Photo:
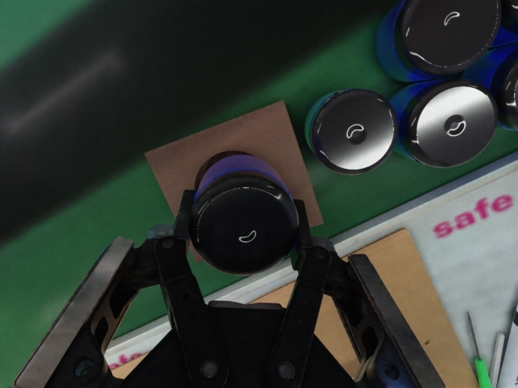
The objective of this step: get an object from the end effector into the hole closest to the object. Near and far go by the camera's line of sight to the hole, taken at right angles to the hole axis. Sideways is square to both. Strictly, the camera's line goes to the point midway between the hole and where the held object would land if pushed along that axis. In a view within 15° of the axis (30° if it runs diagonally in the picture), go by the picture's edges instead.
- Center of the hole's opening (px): [234, 191]
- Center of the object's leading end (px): [241, 196]
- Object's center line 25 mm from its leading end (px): [243, 210]
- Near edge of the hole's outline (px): [249, 153]
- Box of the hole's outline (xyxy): [194, 150, 275, 228]
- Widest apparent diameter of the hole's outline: 82 px
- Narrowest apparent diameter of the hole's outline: 77 px
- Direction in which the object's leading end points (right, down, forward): [-0.09, -0.33, 0.94]
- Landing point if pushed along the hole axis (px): [244, 190]
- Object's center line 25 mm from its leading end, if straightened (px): [237, 209]

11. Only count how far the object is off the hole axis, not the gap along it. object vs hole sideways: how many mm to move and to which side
6.4 mm, left

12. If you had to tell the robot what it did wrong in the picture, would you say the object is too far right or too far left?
I'd say it's too far right.

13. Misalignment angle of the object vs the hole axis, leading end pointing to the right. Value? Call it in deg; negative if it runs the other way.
-8

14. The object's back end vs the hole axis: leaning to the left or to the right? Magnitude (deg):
Right, 8°

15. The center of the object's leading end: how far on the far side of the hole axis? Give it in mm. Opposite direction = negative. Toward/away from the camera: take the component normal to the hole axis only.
-3.2

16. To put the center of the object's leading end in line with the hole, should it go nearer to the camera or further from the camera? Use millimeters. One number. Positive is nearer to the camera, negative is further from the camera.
-3.2
